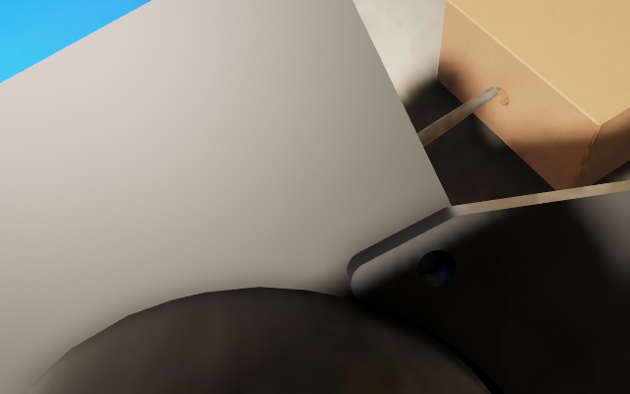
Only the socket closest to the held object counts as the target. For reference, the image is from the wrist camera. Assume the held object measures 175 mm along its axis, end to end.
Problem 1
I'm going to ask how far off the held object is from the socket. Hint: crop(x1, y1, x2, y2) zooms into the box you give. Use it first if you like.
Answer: crop(400, 30, 530, 160)
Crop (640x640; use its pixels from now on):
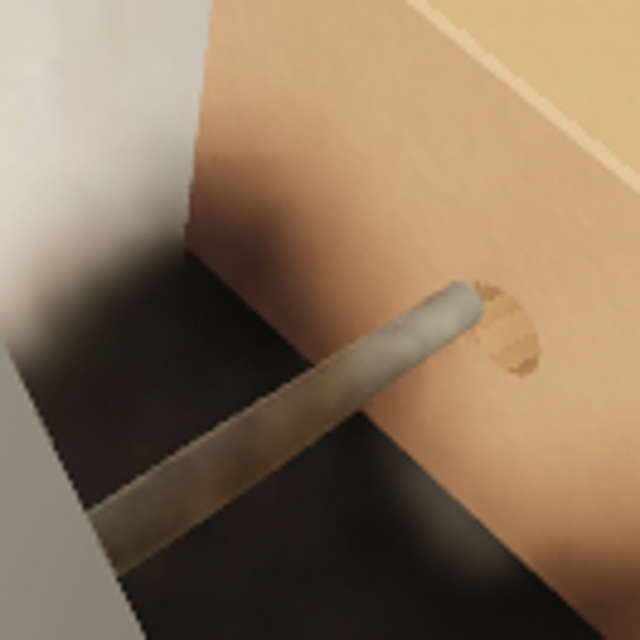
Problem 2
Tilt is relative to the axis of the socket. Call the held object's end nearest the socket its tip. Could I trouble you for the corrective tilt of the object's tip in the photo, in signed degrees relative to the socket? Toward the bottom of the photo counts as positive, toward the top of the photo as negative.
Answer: +4°
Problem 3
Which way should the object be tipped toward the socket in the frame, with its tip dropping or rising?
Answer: dropping
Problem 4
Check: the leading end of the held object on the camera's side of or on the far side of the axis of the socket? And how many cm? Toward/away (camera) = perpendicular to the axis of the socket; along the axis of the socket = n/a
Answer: far side, 0.07 cm
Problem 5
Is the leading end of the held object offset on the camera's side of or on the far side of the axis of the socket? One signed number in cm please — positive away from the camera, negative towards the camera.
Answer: 0.07
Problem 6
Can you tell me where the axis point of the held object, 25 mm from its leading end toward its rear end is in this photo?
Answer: x=164, y=503
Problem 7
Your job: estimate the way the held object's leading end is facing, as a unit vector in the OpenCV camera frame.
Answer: [0.79, -0.52, 0.33]
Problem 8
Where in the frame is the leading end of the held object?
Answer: x=464, y=302
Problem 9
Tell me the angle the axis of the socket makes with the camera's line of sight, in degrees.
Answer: 58°
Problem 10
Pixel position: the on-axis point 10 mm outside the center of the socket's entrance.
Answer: x=375, y=404
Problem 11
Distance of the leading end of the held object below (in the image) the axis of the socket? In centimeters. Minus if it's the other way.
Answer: -0.27
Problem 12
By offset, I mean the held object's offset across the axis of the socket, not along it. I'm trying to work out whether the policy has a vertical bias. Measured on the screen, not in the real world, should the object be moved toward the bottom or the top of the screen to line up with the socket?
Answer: Bottom
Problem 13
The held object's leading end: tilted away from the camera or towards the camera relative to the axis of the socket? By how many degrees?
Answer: away, 5°
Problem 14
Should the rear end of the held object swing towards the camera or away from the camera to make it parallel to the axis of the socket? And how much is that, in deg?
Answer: away, 5°
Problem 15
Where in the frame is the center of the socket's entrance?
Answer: x=505, y=331
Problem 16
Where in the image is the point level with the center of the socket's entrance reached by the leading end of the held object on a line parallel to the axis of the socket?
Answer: x=477, y=295
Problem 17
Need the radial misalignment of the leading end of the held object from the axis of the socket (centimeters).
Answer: 0.28 cm
